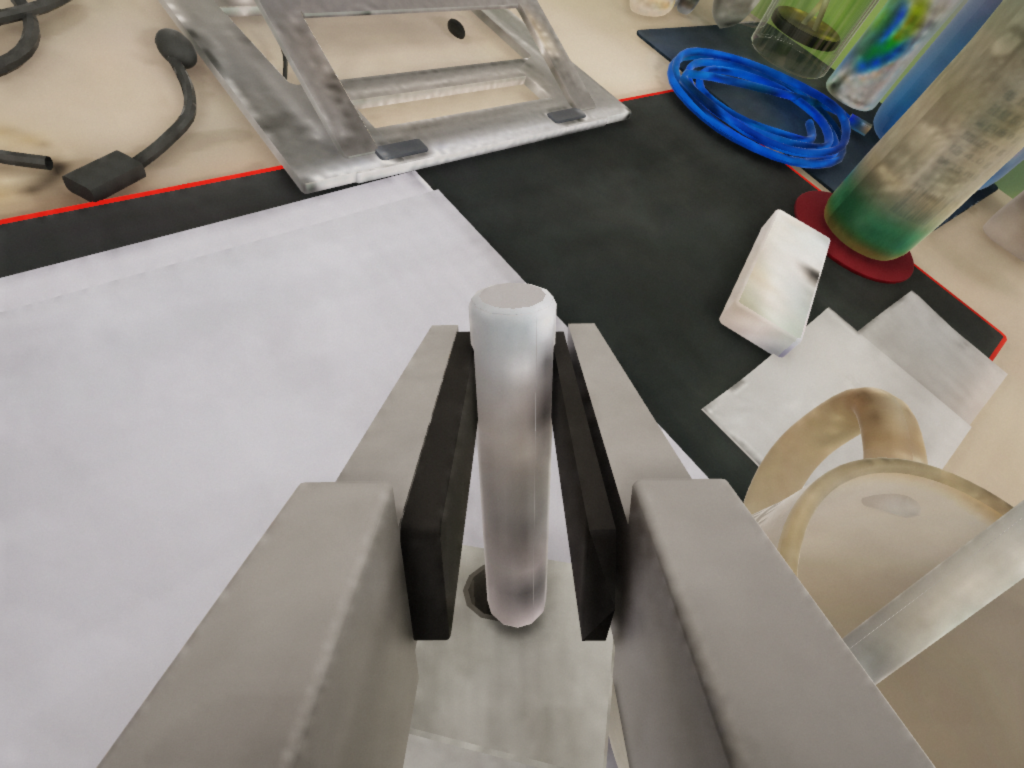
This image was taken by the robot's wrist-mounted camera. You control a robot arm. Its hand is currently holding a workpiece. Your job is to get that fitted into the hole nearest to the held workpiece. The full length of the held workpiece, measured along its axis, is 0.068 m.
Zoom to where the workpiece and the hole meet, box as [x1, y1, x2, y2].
[310, 350, 710, 750]
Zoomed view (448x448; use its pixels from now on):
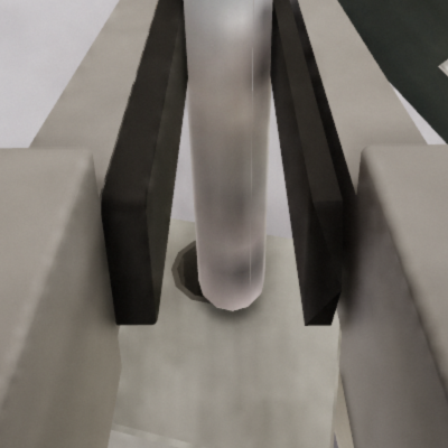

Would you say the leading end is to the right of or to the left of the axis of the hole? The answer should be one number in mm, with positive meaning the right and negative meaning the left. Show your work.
Leading end at [231, 283], hole at [214, 268]
Gap along the axis ≈ 5.0 mm
Pushed straight in, it lands at [231, 303]
Its miss has a component of 17.2 px to the right
Scale that way ≈ 5.18 px/mm
Offset = 17.2 / 5.18 = 3.3 mm
Final answer: 3.3

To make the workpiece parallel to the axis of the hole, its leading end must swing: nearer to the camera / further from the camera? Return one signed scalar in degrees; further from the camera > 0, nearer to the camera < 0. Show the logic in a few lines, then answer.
If it were straight, the workpiece would be seen about 41° from end-on
It's seen about 34° from end-on
Its back end leans 41 - 34 = 7° nearer to the camera, so its leading end points further from the camera
Final answer: -7

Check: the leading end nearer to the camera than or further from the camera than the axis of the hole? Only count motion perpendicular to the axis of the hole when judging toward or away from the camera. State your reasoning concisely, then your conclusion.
Leading end at [231, 283], hole at [214, 268]
Gap along the axis ≈ 5.0 mm
Pushed straight in, it lands at [231, 303]
Its miss has a component of 35.5 px nearer to the camera
Scale that way ≈ 4.23 px/mm
Offset = 35.5 / 4.23 = 8.4 mm
Final answer: nearer

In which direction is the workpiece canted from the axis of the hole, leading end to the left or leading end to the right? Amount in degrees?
0°

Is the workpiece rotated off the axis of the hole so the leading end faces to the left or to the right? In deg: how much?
0°

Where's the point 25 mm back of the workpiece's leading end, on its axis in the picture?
[230, 187]

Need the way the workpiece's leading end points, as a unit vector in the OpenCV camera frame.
[0.01, 0.84, 0.54]

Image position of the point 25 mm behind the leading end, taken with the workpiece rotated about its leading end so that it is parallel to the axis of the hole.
[230, 174]
